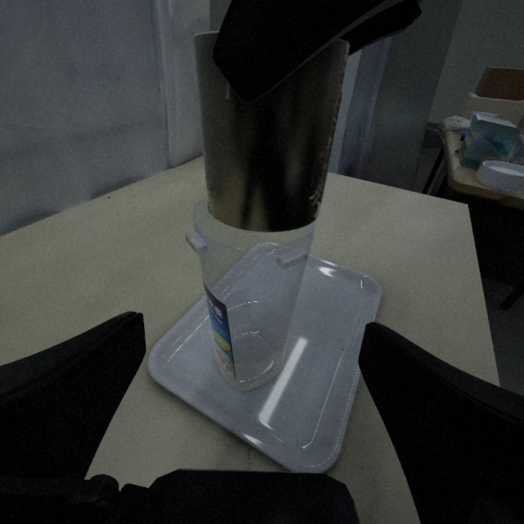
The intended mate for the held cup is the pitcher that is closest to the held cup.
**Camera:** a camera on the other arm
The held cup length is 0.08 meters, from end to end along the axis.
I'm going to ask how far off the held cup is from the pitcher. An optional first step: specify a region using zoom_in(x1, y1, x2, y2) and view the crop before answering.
zoom_in(130, 60, 380, 310)
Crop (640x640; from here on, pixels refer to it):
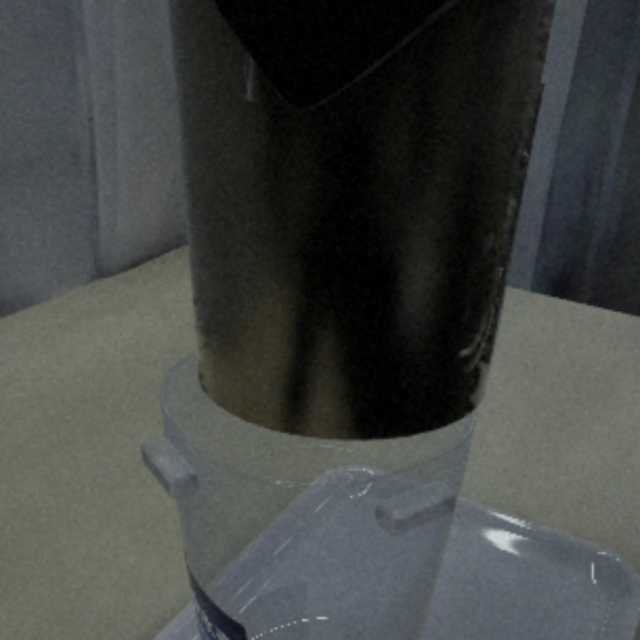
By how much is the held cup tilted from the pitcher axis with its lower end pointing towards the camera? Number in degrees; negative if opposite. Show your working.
If it were straight, the held cup would be seen about 63° from end-on
It's seen about 67° from end-on
Its back end leans 67 - 63 = 4° further from the camera, so its lower end points nearer to the camera
Answer: 4
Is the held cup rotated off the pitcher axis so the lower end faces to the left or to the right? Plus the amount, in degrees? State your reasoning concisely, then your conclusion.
Lower end at (342, 374)
50 mm back along its center line: (353, 144)
If it were straight, that would be at (356, 147)
The difference has a component of 2.7 px to the left
At about 4.95 px/mm, that's 2.7 / 4.95 = 0.5 mm
Its back end leans asin(0.5 / 50) = 1° that way, so its lower end points to the right
Answer: 1° right
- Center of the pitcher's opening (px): (317, 391)
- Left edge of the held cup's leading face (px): (200, 368)
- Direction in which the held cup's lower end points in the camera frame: [-0.04, 0.82, 0.57]
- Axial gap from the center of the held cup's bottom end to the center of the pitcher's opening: 6.4 mm
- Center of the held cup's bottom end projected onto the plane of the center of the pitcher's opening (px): (341, 397)
